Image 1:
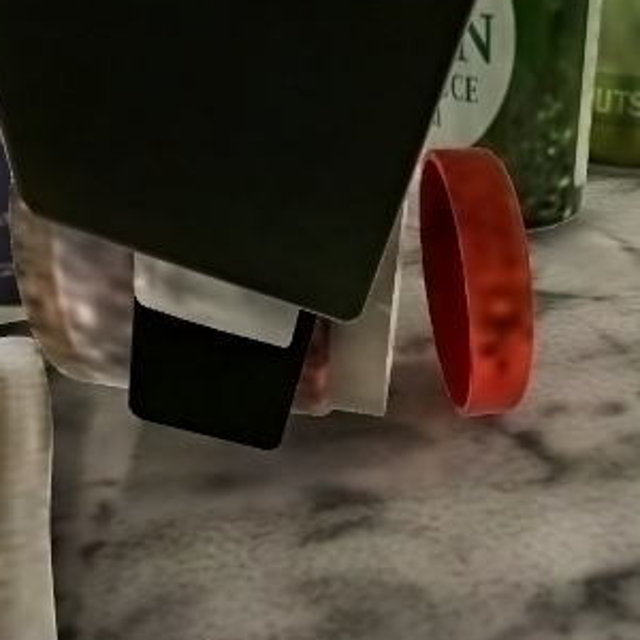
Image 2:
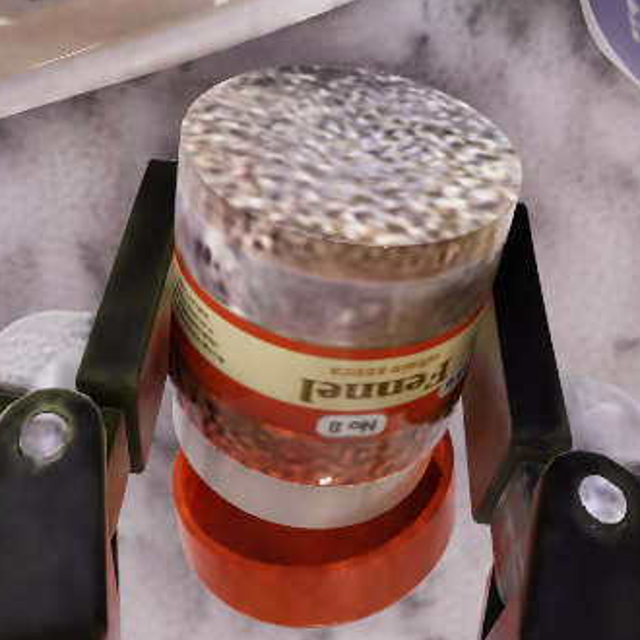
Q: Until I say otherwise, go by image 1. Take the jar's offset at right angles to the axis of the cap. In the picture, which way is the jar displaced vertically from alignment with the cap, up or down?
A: Down

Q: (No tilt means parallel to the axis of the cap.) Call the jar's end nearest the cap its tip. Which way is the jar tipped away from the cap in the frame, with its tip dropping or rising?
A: dropping

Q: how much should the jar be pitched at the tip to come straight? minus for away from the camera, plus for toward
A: -7°

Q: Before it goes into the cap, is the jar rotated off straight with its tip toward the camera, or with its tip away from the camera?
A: It's rotated with its tip toward the camera.
